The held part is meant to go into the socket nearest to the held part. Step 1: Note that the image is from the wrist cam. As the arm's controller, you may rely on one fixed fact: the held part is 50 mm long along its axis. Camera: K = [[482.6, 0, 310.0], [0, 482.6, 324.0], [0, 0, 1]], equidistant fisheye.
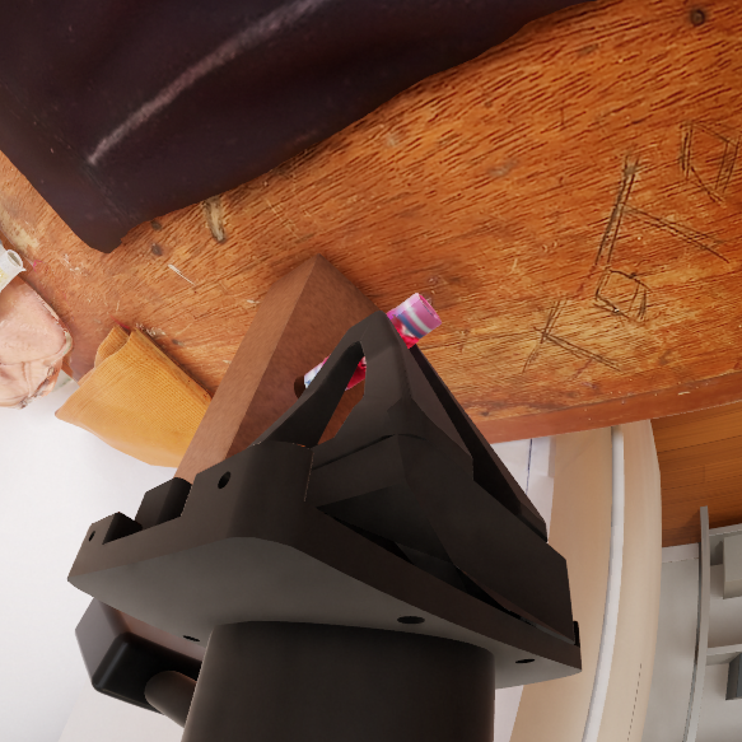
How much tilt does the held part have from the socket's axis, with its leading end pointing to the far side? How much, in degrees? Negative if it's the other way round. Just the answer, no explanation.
-16
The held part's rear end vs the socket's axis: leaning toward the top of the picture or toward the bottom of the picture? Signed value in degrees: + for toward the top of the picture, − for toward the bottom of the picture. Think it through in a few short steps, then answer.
Leading end at (316, 388)
50 mm back along its center line: (429, 307)
If it were straight, that would be at (428, 346)
The difference has a component of 37.5 px toward the top of the picture
At about 3.37 px/mm, that's 37.5 / 3.37 = 11.1 mm
Its rear end leans asin(11.1 / 50) = 13° that way, so its leading end points toward the bottom of the picture
Answer: +13
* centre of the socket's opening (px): (310, 392)
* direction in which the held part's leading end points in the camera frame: [-0.70, 0.56, 0.44]
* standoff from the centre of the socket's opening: 4.1 mm
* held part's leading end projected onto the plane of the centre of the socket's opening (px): (308, 391)
